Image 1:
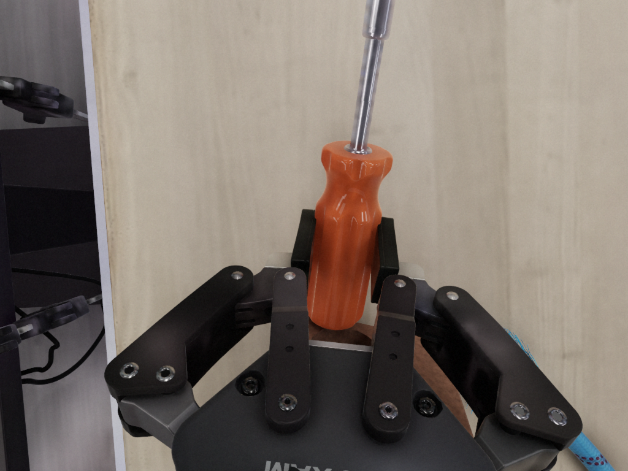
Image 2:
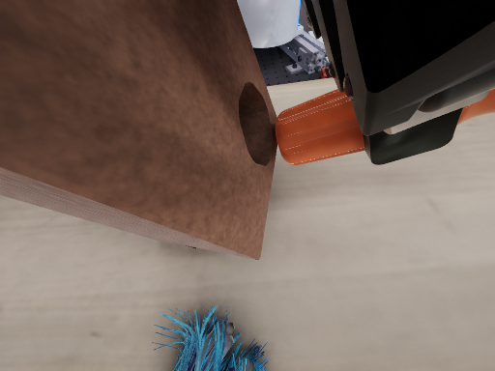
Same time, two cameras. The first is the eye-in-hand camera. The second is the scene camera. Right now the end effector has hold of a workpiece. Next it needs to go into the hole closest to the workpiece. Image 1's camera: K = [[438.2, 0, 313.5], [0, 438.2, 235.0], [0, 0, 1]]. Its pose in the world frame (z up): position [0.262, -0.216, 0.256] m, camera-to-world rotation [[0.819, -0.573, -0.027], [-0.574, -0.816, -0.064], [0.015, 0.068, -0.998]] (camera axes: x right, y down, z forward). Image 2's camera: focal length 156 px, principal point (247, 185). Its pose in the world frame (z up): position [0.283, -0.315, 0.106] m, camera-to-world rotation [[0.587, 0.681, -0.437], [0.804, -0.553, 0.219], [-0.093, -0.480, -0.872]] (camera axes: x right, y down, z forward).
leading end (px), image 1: (332, 315)
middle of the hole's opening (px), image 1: (347, 350)
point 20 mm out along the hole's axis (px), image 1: (358, 314)
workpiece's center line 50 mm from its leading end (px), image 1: (346, 226)
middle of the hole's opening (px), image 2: (259, 127)
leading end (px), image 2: (281, 141)
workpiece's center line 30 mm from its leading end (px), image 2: (345, 122)
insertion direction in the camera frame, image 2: [-0.88, 0.04, 0.47]
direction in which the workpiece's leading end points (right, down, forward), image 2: [-0.87, 0.17, 0.47]
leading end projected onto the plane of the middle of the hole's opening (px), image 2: (274, 143)
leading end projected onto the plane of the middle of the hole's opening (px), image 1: (330, 322)

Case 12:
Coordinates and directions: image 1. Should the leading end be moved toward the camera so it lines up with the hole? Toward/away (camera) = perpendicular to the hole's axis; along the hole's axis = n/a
yes

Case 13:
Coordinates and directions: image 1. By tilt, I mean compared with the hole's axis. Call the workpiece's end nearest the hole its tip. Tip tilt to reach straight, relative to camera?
5° toward the camera.

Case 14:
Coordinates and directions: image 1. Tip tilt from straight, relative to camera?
5° away from the camera.

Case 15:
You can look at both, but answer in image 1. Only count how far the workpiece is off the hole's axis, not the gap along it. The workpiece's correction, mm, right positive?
11.4 mm

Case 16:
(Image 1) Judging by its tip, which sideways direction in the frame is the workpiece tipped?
Right
